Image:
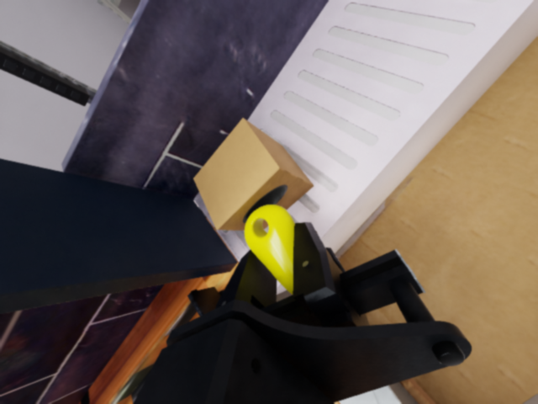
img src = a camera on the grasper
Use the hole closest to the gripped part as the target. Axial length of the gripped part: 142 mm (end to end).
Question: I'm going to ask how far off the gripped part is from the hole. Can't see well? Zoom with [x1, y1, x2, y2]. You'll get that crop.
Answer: [180, 170, 300, 290]
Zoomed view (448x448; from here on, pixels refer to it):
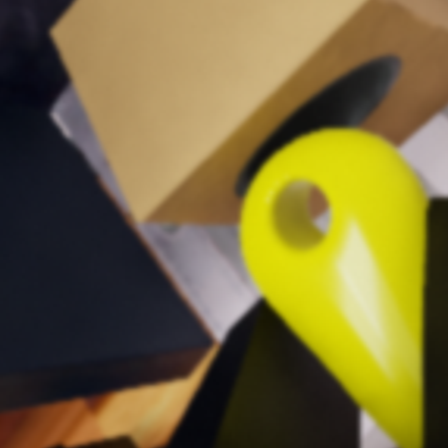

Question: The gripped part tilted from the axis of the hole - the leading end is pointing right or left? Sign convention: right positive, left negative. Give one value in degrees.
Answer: -2

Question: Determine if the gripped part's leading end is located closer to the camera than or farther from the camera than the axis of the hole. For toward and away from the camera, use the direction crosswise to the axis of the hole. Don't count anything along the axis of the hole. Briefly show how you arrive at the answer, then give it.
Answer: Leading end at (283, 150), hole at (316, 130)
Gap along the axis ≈ 3.6 mm
Pushed straight in, it lands at (273, 133)
Its miss has a component of 19.8 px closer to the camera
Scale that way ≈ 2.68 px/mm
Offset = 19.8 / 2.68 = 7.4 mm
Final answer: Closer

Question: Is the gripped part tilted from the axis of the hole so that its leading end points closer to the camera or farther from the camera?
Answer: Closer

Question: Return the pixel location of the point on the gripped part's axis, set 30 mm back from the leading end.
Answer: (386, 314)

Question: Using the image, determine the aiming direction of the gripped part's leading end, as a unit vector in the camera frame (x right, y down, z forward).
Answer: [-0.53, -0.81, 0.26]

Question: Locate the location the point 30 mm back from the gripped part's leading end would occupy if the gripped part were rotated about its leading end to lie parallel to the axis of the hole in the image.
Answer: (378, 314)

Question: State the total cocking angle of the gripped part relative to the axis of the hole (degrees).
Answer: 11°
